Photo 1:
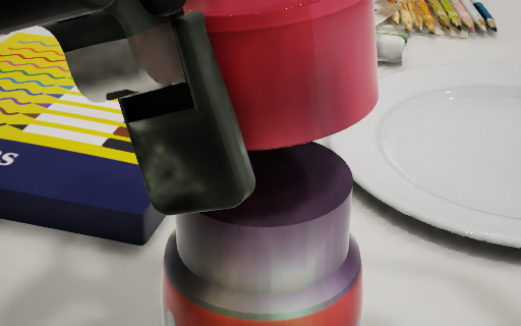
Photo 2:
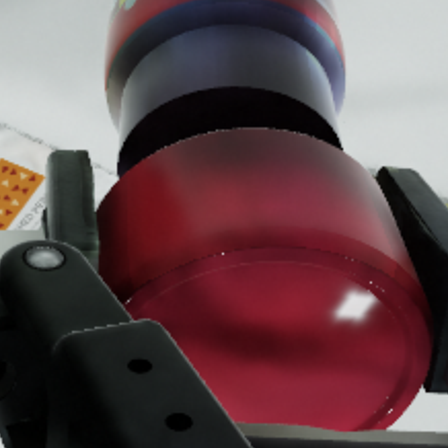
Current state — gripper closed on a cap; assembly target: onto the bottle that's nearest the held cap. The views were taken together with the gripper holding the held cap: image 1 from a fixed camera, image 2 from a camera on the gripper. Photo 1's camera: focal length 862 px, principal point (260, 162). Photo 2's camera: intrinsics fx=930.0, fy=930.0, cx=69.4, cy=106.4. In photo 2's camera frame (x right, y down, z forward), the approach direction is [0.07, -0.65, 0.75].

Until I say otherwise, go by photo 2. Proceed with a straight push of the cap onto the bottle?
Not yet. Swing the cap's rear end 3 deg to the left and 8 deg away from the viewer, pivoting on its leading end. Then push it straight on.
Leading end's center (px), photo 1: (264, 102)
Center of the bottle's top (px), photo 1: (263, 174)
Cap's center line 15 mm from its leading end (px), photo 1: (256, 37)
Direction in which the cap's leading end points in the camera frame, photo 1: [0.11, 0.90, 0.42]
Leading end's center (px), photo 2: (236, 249)
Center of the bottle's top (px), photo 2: (229, 173)
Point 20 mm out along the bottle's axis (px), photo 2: (236, 256)
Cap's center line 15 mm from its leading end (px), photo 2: (246, 312)
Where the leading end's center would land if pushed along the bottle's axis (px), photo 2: (229, 173)
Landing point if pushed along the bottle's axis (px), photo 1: (263, 174)
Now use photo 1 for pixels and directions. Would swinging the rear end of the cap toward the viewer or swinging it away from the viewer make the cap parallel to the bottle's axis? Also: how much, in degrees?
5 deg toward
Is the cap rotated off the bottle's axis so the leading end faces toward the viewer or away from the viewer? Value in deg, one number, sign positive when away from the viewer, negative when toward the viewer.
-5
